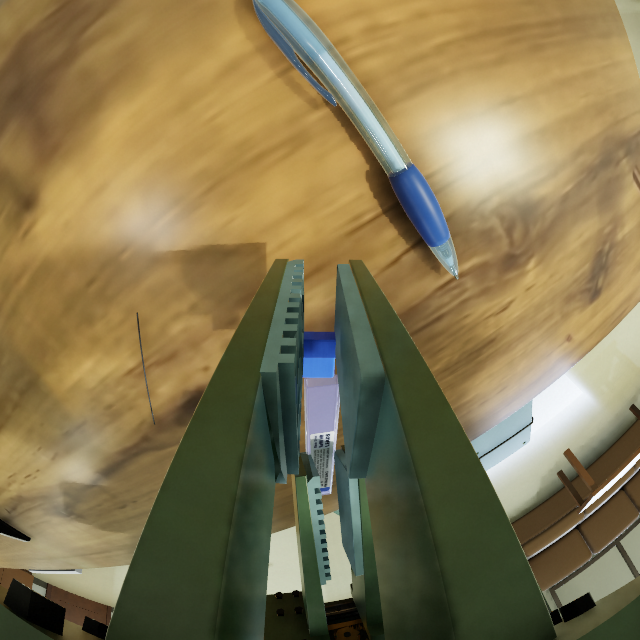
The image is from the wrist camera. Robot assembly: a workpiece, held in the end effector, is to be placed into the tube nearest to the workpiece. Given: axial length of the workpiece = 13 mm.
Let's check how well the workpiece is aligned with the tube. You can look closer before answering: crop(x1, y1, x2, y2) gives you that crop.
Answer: crop(280, 320, 380, 420)
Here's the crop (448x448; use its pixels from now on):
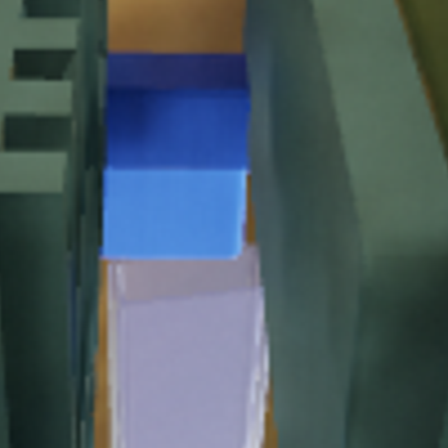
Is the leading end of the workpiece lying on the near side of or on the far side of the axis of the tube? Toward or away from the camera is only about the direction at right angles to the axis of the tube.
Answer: Near side
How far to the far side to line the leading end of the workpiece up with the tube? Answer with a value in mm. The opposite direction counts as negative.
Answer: 2
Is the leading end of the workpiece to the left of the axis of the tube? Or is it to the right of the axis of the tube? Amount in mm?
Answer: Left, 2 mm
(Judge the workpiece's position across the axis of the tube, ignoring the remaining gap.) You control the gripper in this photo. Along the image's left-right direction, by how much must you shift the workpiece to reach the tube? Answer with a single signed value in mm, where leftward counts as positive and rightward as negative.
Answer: -2 mm
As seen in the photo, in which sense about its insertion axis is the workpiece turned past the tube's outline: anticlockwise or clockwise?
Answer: clockwise
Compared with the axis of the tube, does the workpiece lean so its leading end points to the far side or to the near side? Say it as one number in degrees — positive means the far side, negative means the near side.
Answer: -4
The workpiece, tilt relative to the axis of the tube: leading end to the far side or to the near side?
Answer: Near side
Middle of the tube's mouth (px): [190, 274]
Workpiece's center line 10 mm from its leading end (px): [169, 109]
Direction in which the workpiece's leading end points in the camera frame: [-0.02, 0.89, 0.46]
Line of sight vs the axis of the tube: 47°
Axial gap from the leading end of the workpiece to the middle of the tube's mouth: 4 mm
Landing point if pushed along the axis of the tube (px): [166, 292]
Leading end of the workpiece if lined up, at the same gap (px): [191, 226]
